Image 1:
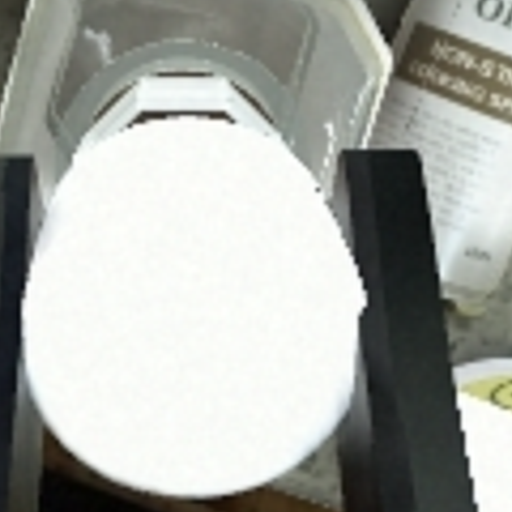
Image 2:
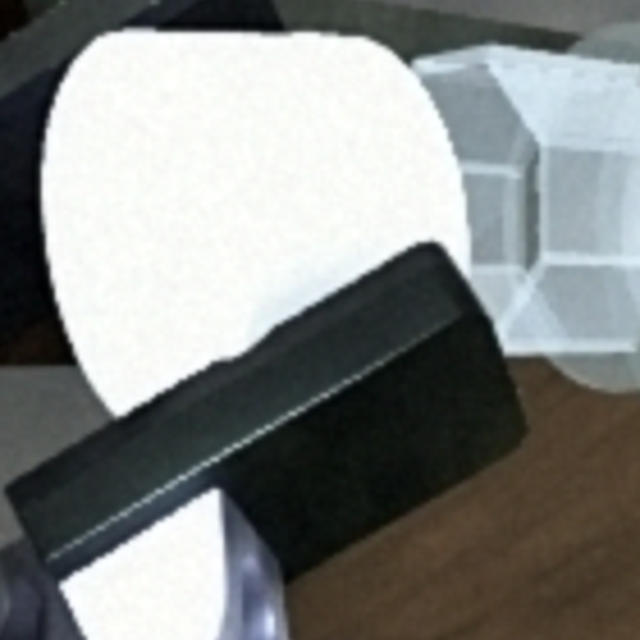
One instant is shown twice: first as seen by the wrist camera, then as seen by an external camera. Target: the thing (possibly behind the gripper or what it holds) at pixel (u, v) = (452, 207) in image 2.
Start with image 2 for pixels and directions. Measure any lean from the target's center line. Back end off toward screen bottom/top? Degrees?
Toward screen bottom, 3.5°
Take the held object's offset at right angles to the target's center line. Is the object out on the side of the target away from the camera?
Yes
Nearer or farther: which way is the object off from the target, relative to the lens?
Farther
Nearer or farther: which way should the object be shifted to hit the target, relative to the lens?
Nearer
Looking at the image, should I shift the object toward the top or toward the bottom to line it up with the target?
Shift it toward the top of the image.
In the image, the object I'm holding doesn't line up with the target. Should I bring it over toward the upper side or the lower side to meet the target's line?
upper
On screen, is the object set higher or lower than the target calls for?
lower
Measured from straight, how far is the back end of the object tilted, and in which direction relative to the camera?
1.5°, away from the camera
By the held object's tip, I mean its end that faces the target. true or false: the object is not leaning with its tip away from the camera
true
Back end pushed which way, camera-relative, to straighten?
Toward the camera.
